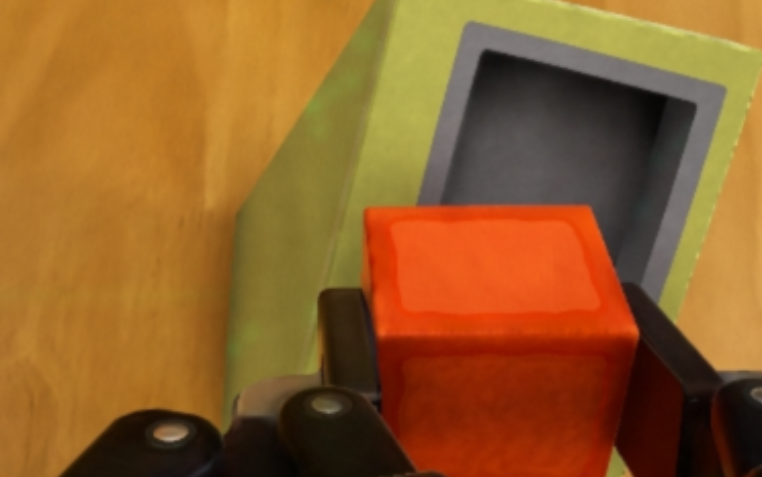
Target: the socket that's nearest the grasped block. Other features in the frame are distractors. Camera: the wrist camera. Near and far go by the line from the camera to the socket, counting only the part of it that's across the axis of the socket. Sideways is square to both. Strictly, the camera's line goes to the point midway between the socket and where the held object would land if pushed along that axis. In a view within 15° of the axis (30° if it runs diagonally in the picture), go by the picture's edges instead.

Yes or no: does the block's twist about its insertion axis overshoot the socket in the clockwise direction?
No

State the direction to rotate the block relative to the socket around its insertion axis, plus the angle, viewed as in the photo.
clockwise, 13°

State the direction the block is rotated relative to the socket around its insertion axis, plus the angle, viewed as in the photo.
counterclockwise, 13°

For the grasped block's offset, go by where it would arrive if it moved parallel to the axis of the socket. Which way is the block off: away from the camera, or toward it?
away

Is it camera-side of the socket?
No.

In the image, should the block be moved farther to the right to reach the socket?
Yes

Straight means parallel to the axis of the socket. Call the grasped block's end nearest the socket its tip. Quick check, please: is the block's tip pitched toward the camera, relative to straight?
Yes

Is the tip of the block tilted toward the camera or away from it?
toward

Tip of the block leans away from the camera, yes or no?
No
